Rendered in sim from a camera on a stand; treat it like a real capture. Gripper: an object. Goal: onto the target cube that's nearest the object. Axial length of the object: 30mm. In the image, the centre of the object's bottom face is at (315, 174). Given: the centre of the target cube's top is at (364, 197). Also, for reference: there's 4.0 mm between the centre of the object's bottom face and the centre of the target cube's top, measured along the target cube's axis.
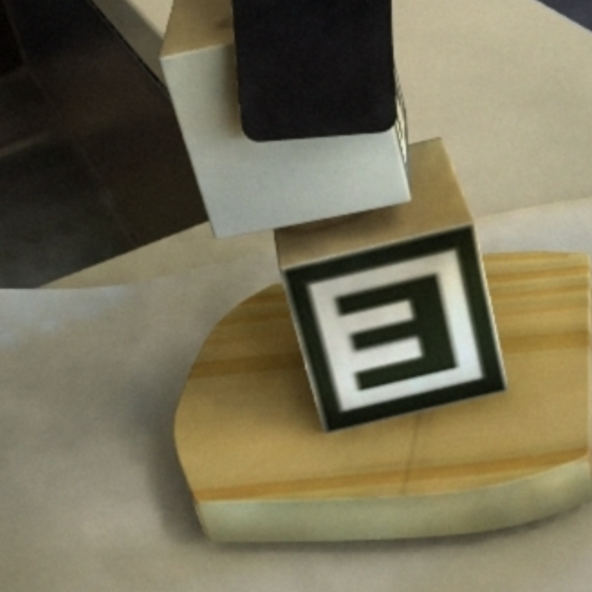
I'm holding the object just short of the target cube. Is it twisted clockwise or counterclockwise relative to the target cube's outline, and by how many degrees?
Clockwise, 6.4 degrees.
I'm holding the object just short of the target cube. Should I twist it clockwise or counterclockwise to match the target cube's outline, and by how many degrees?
Counterclockwise, 6.4 degrees.
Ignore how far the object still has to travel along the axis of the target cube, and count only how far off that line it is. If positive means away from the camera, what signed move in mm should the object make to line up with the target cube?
-4 mm
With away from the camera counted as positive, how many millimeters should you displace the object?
-4 mm
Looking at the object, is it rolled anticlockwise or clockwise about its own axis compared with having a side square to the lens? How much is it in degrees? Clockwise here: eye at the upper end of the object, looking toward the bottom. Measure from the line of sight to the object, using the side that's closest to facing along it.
clockwise, 8.2 degrees
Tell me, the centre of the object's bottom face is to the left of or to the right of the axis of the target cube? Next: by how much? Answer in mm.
left, 6 mm
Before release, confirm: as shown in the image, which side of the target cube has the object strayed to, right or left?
Left
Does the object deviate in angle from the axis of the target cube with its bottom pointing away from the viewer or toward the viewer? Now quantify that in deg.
away, 0.1 degrees
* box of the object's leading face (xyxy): [214, 113, 413, 242]
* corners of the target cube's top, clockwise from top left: (264, 177), (442, 133), (475, 220), (276, 269)
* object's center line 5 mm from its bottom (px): (307, 146)
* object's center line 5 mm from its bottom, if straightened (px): (308, 146)
